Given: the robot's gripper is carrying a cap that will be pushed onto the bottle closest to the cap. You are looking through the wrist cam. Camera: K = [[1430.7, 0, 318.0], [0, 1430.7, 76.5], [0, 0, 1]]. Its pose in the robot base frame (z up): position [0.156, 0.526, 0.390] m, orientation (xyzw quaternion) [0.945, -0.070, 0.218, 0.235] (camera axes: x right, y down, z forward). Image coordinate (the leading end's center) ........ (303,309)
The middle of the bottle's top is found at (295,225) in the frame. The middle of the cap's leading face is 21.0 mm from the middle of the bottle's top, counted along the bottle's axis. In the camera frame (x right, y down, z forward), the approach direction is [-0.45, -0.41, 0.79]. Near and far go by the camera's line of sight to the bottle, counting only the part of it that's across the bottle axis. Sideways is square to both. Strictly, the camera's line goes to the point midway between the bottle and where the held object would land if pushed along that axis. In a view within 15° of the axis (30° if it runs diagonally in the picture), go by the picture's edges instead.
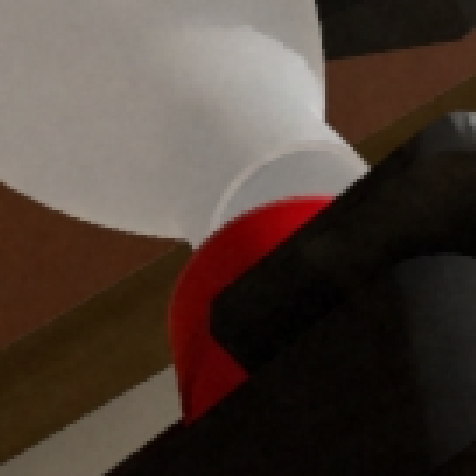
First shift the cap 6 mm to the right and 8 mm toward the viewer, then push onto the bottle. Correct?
No. That move goes the wrong way. Swing the cap's rear end 14 degrees to the right and 10 degrees away from the viewer, pivoting on its leading end. Shift the cap 6 mm to the right and 8 mm away from the viewer. Then push it straight on.

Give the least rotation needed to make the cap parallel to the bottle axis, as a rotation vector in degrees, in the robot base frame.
[1, 16, 0]

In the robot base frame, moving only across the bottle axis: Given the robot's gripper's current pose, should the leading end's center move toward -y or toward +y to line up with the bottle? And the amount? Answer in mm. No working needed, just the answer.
4 mm -y

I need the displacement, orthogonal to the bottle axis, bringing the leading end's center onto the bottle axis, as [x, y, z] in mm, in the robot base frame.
[8.9, -3.8, 0.0]

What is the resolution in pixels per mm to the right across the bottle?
7.7

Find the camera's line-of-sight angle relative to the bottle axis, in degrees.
41

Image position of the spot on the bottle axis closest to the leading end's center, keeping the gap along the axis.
(372,313)

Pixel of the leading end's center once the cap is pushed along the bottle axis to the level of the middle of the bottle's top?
(231,219)

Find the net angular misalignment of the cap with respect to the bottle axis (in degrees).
17
